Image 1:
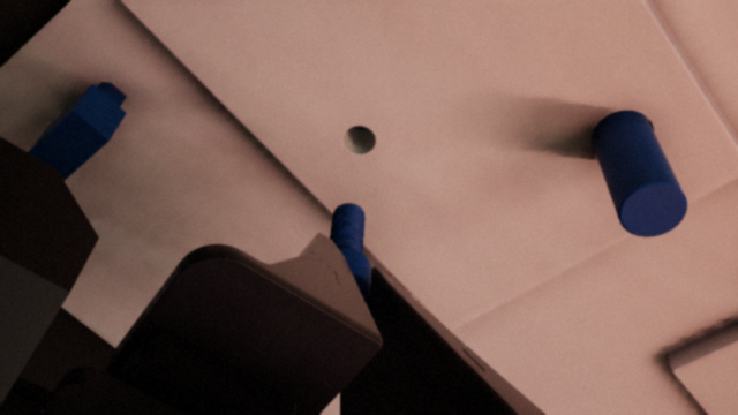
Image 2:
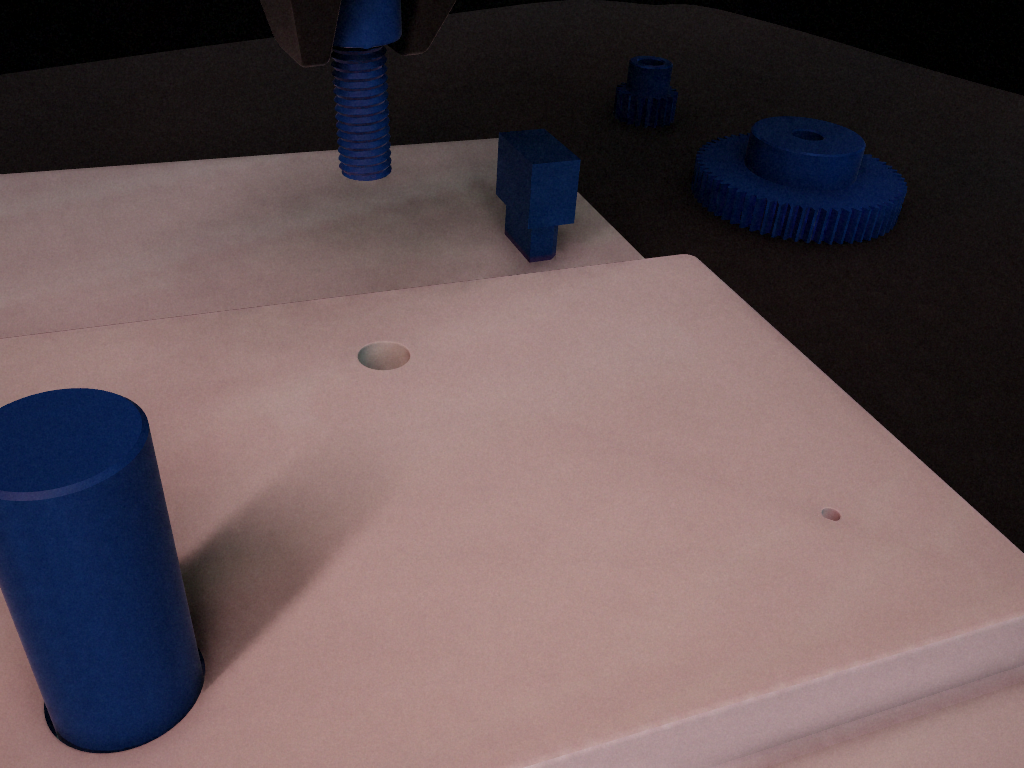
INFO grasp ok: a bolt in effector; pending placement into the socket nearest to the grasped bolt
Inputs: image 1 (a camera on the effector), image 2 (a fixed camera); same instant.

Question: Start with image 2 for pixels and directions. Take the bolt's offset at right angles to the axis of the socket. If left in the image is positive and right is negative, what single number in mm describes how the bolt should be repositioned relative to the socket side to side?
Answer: -2.0 mm
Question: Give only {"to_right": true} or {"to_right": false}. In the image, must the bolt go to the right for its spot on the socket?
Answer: {"to_right": true}
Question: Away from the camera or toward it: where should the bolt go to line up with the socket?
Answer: Toward it
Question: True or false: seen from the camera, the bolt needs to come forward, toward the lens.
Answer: True
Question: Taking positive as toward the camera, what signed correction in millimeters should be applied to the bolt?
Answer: +1.6 mm
